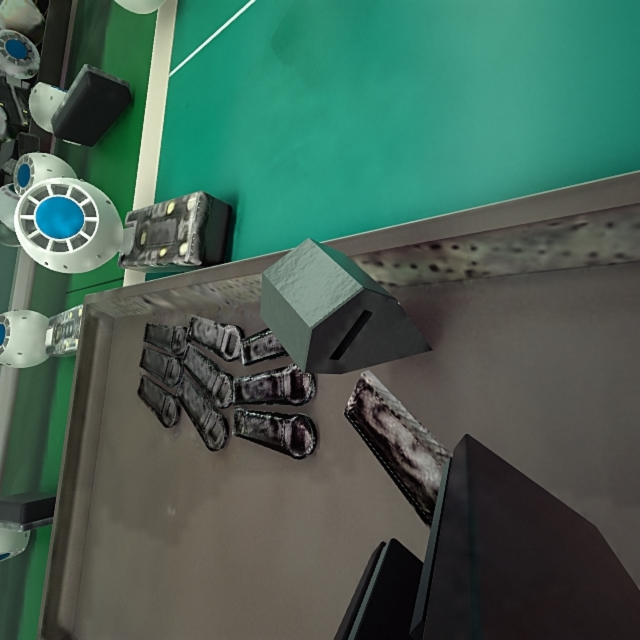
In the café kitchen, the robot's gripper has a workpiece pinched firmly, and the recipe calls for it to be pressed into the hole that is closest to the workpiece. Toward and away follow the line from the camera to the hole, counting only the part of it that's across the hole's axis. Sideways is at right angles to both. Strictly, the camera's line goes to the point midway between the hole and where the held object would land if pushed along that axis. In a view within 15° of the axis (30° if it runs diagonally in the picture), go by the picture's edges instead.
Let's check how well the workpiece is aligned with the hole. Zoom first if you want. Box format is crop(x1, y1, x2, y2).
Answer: crop(220, 240, 520, 540)
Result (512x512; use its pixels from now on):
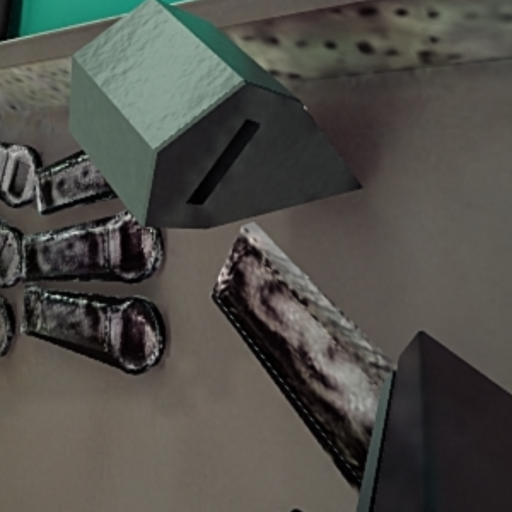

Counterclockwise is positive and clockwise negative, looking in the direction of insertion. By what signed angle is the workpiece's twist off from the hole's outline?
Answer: +22°

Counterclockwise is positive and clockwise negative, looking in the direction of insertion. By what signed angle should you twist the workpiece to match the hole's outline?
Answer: -22°
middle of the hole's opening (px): x=223, y=163
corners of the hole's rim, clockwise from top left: x=246, y=119, x=262, y=123, x=202, y=205, x=185, y=203
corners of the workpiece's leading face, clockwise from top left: x=239, y=226, x=255, y=220, x=223, y=290, x=208, y=296
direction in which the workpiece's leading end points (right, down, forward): [-0.56, -0.60, 0.57]
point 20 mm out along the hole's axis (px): x=312, y=257
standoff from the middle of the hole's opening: 12.7 mm
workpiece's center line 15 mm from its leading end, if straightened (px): x=302, y=344
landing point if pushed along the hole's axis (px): x=180, y=200
